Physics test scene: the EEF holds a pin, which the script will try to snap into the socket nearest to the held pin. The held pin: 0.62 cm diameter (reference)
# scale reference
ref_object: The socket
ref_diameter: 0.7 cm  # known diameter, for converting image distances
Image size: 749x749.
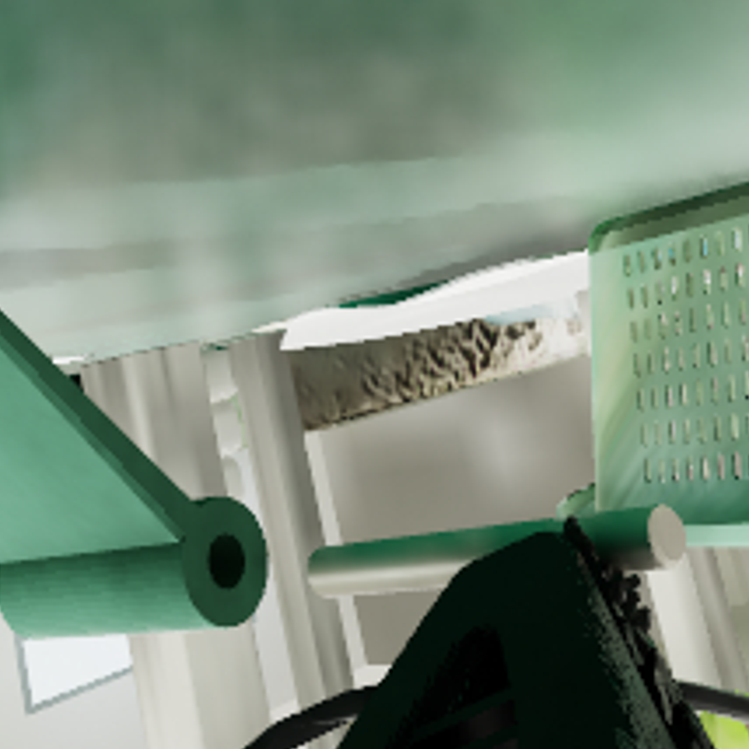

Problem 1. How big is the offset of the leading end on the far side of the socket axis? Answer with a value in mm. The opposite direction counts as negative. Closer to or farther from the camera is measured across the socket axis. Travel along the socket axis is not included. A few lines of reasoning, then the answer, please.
Leading end at (321, 572), socket at (226, 561)
Gap along the axis ≈ 9.4 mm
Pushed straight in, it lands at (269, 576)
Its miss has a component of 42.0 px away from the camera
Scale that way ≈ 5.24 px/mm
Offset = 42.0 / 5.24 = 8.0 mm
So: 8.0
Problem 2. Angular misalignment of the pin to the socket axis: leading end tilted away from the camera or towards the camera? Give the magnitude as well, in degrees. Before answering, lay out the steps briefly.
If it were straight, the pin would be seen about 49° from end-on
It's seen about 41° from end-on
Its rear end leans 49 - 41 = 8° towards the camera, so its leading end points away from the camera
So: 8° away
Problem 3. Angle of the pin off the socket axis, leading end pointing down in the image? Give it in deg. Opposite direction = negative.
1
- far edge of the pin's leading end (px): (339, 570)
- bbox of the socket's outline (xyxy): [207, 533, 245, 589]
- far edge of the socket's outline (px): (245, 559)
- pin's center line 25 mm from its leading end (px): (460, 557)
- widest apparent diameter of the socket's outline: 56 px
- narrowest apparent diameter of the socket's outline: 37 px
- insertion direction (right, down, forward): [-0.74, 0.30, 0.59]
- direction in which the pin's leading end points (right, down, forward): [-0.65, 0.34, 0.68]
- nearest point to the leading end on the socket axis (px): (278, 555)
